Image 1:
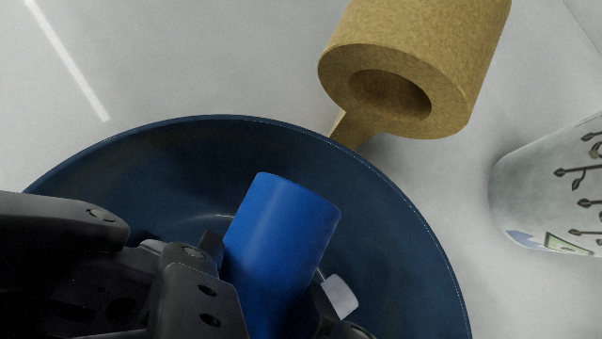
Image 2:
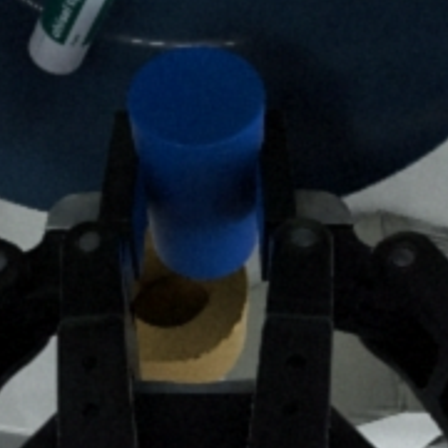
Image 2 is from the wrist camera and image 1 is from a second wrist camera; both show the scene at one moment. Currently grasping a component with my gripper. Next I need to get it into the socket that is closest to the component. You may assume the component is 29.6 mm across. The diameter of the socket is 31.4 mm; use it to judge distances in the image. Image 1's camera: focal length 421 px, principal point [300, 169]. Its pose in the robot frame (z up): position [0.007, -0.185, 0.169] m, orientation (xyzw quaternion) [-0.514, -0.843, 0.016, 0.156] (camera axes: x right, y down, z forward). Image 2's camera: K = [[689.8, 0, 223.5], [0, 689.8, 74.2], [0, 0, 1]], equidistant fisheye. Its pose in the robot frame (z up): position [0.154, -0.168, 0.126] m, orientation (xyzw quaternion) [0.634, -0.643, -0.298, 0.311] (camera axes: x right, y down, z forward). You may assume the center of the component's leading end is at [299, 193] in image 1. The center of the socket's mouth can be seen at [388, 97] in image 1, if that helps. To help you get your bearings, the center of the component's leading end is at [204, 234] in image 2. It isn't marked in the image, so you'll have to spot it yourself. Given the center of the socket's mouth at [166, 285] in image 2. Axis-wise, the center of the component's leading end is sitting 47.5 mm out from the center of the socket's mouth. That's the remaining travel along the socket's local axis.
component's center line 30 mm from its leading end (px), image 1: [256, 281]
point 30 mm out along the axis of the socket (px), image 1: [356, 169]
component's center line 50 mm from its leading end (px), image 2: [197, 123]
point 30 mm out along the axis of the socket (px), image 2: [159, 249]
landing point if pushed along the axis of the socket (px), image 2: [208, 293]
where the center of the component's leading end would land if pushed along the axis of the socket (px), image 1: [357, 73]
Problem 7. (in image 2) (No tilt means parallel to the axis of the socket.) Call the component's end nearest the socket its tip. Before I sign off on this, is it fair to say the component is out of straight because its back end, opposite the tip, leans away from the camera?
Yes
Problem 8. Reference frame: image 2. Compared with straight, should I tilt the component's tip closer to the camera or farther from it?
Farther from the camera.
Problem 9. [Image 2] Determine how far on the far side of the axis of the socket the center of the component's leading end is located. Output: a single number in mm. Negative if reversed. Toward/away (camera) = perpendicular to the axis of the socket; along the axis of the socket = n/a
-5
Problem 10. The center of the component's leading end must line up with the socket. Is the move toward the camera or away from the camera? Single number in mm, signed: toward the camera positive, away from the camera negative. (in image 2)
-5
